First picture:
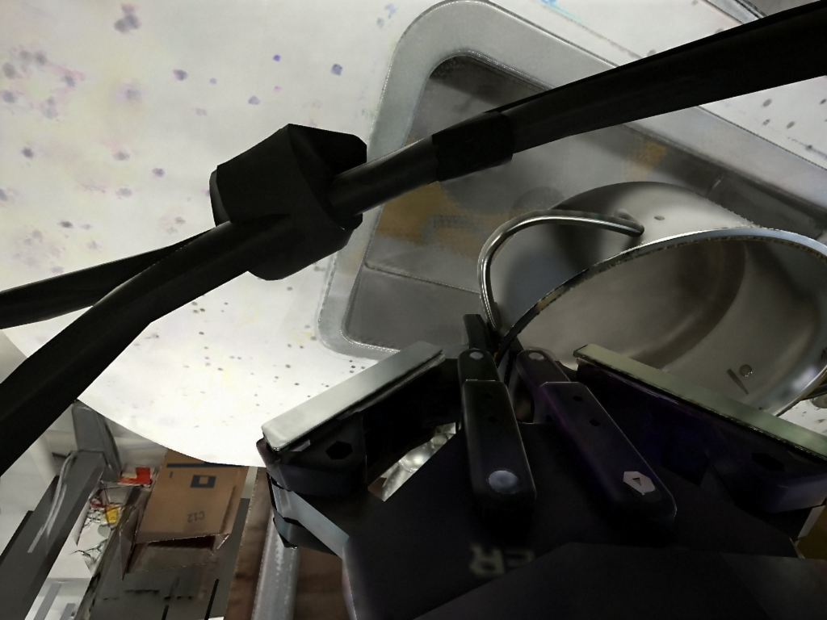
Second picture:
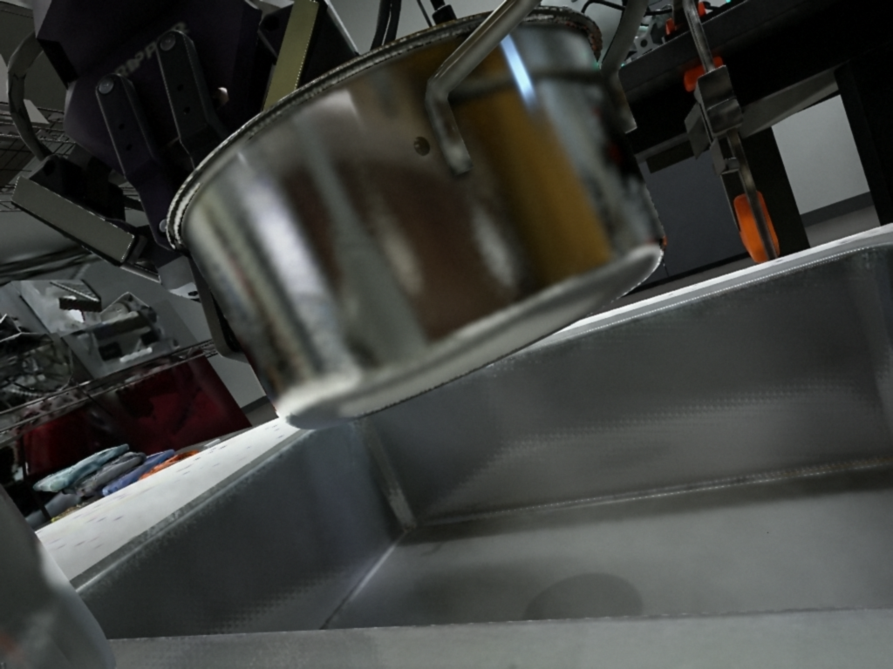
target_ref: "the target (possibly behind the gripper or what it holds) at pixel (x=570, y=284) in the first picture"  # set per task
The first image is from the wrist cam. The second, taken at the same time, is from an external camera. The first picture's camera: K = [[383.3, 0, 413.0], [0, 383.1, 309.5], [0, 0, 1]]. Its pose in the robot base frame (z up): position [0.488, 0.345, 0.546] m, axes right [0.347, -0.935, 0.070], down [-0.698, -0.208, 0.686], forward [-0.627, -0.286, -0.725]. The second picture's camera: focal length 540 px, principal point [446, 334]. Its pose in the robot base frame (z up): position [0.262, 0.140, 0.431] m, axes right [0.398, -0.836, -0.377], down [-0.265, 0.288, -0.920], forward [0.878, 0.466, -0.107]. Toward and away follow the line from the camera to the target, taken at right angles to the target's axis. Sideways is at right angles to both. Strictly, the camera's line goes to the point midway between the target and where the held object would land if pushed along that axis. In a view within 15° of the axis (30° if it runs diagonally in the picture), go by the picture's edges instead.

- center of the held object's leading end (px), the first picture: [592, 290]
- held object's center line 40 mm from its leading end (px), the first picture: [628, 345]
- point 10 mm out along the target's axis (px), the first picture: [576, 296]
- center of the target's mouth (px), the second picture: [494, 418]
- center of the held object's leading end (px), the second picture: [480, 353]
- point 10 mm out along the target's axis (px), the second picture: [481, 386]
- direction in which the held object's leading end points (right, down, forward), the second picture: [0.42, 0.91, 0.01]
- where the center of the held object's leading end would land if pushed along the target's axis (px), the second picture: [501, 405]
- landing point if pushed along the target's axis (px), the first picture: [579, 269]
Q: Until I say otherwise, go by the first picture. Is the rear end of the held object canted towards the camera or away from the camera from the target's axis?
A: towards
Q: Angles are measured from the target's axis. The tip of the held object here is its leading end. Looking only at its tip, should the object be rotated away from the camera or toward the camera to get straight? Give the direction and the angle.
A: Toward the camera, 6°
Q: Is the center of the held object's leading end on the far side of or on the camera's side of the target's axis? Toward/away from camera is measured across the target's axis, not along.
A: camera's side
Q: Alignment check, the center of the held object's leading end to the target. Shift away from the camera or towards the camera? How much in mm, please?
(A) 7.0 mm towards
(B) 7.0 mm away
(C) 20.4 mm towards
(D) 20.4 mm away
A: B
